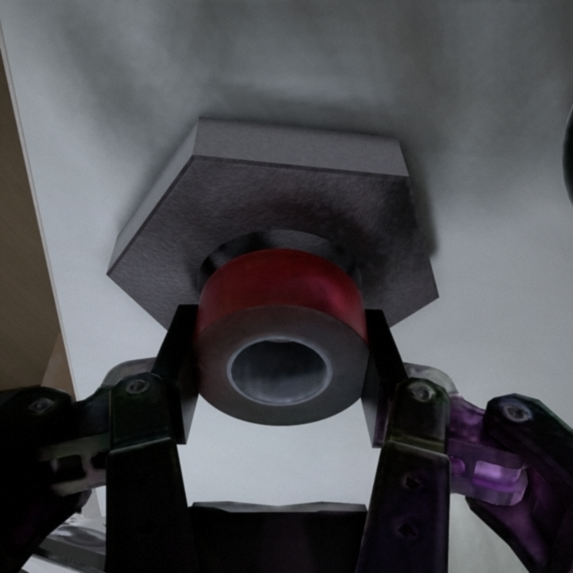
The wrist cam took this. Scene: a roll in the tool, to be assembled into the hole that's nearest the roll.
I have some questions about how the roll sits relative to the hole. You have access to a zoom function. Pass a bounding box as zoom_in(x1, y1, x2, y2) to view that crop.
zoom_in(130, 150, 440, 460)
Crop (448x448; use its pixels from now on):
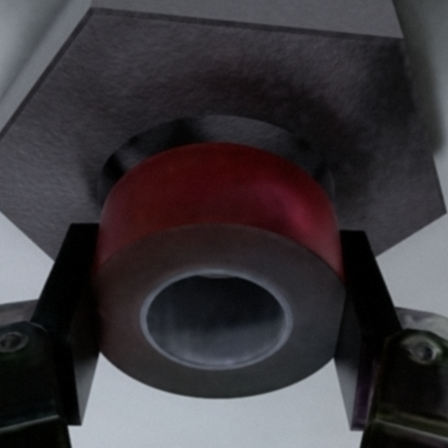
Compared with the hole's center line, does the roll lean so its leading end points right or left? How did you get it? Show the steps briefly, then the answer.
Leading end at (219, 235)
20 mm back along its center line: (217, 304)
If it were straight, that would be at (221, 315)
The difference has a component of 3.3 px left
At about 4.99 px/mm, that's 3.3 / 4.99 = 0.7 mm
Its back end leans asin(0.7 / 20) = 2° that way, so its leading end points right
Final answer: right
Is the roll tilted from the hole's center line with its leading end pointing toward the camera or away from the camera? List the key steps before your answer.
If it were straight, the roll would be seen about 54° from end-on
It's seen about 43° from end-on
Its back end leans 54 - 43 = 11° toward the camera, so its leading end points away from the camera
Final answer: away
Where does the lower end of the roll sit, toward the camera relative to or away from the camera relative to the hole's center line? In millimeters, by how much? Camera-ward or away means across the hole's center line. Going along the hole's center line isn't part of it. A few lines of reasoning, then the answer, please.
Leading end at (219, 235), hole at (216, 199)
Gap along the axis ≈ 10.3 mm
Pushed straight in, it lands at (218, 199)
Its miss has a component of 0.3 px away from the camera
Scale that way ≈ 2.75 px/mm
Offset = 0.3 / 2.75 = 0.1 mm
Final answer: away, 0.1 mm
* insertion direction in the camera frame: [-0.02, -0.77, 0.64]
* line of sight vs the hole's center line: 51°
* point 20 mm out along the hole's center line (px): (218, 272)
